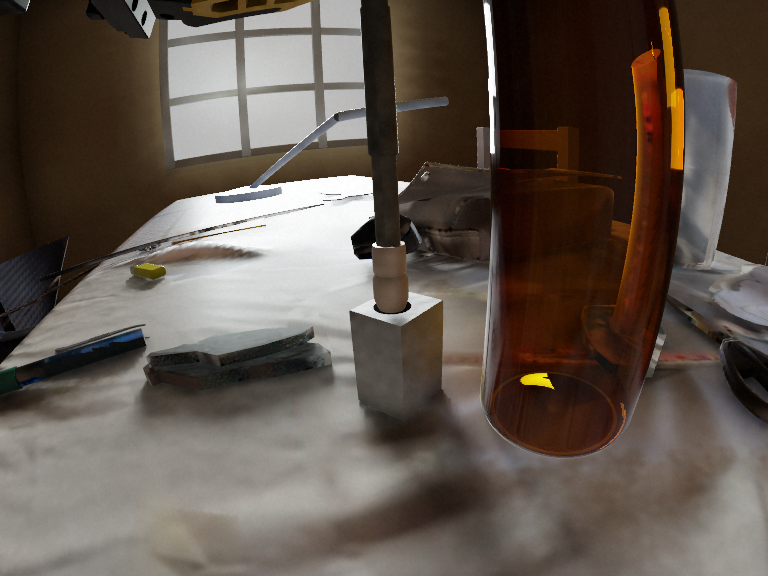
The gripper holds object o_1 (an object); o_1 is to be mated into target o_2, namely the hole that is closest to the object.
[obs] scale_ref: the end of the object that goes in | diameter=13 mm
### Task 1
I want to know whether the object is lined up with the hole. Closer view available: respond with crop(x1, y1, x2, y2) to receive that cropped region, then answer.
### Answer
crop(300, 160, 490, 350)
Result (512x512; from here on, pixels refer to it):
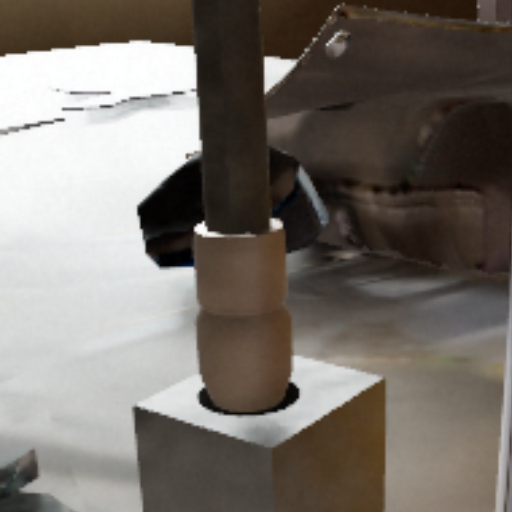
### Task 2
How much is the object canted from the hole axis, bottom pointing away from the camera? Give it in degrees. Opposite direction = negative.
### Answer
-0.5
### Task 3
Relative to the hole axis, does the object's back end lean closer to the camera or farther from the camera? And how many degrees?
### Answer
0.5° farther
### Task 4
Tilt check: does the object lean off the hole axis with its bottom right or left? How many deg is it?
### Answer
0.2° right
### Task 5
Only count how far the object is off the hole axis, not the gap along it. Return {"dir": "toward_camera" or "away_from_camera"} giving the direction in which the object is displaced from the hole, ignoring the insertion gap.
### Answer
{"dir": "toward_camera"}
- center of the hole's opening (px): [248, 394]
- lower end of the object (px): [247, 404]
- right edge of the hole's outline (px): [300, 391]
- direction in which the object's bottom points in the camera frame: [0.06, 0.93, 0.35]
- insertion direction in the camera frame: [0.05, 0.93, 0.36]
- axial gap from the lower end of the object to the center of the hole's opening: 1.7 mm
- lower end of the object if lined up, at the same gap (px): [248, 383]
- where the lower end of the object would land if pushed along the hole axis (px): [248, 415]
